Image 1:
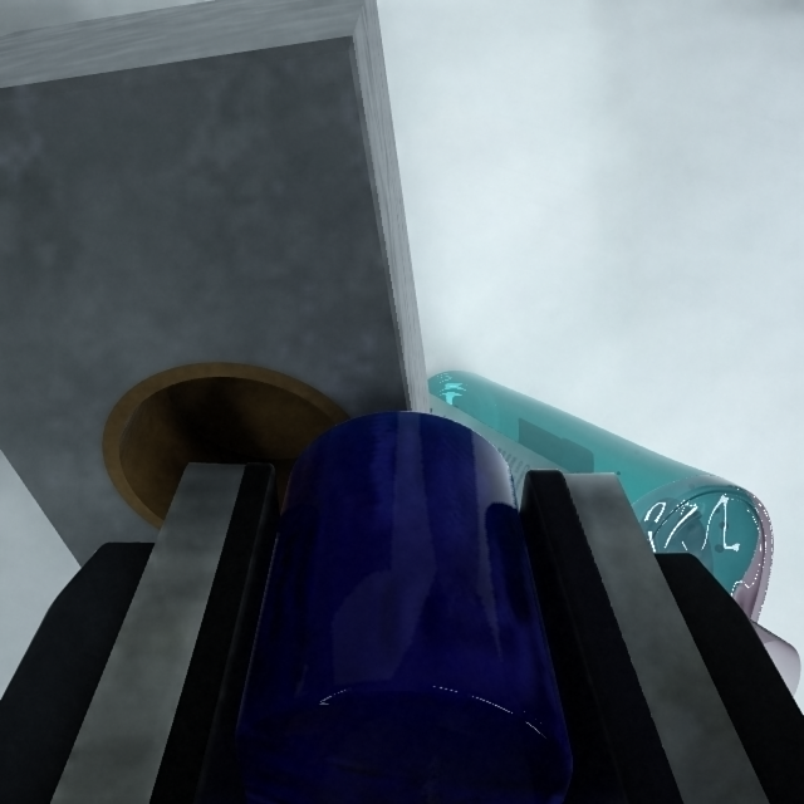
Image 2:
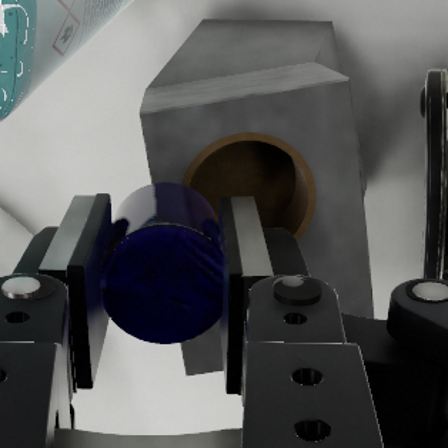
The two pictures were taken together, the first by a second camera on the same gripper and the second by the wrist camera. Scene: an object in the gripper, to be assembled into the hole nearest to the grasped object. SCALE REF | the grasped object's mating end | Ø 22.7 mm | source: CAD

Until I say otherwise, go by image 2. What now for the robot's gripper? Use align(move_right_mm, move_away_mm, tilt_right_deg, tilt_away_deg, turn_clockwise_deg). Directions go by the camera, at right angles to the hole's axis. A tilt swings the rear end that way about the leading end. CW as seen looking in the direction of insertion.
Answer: align(18.3, -1.7, 0, -3, 0)
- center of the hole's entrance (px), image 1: [240, 472]
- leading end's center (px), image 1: [401, 500]
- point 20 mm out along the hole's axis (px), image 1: [196, 632]
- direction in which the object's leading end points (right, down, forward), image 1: [0.01, -0.58, 0.81]
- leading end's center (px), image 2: [165, 233]
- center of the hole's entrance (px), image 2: [248, 200]
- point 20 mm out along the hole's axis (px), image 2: [258, 228]
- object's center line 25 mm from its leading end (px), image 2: [165, 283]
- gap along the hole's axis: 8.1 mm
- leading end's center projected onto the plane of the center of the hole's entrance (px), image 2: [165, 221]
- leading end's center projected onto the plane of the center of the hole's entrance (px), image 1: [401, 444]
